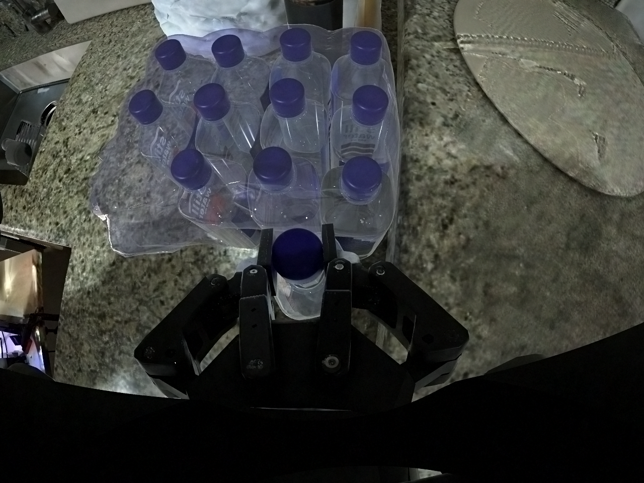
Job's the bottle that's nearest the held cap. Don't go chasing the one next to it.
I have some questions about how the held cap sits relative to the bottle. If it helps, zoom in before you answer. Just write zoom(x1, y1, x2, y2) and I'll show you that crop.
zoom(260, 200, 360, 300)
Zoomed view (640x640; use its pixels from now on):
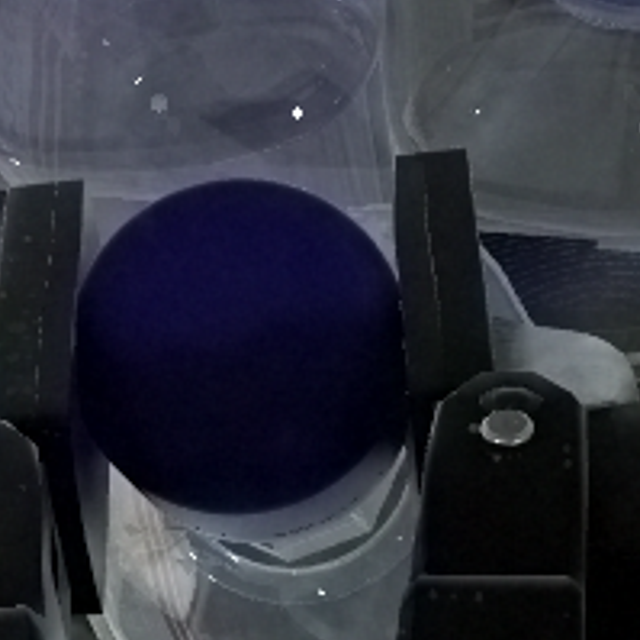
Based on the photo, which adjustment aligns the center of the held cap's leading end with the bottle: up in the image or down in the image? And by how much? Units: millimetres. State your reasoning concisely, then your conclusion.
Lower end at (258, 386), bottle at (279, 428)
Gap along the axis ≈ 12.9 mm
Pushed straight on, it lands at (271, 405)
Its miss has a component of 22.5 px up in the image
Scale that way ≈ 10.11 px/mm
Offset = 22.5 / 10.11 = 2.2 mm
So: down, 2.2 mm
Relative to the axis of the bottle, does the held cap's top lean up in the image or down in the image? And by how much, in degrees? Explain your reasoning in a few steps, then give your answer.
Lower end at (258, 386)
20 mm back along its center line: (232, 335)
If it were straight, that would be at (235, 350)
The difference has a component of 15.3 px up in the image
At about 11.94 px/mm, that's 15.3 / 11.94 = 1.3 mm
Its top leans asin(1.3 / 20) = 4° that way, so its lower end points down in the image
So: up, 4 degrees
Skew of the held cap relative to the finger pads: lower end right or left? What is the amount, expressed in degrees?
right, 3 degrees
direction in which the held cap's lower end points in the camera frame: [0.04, 0.27, 0.96]
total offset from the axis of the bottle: 2.4 mm
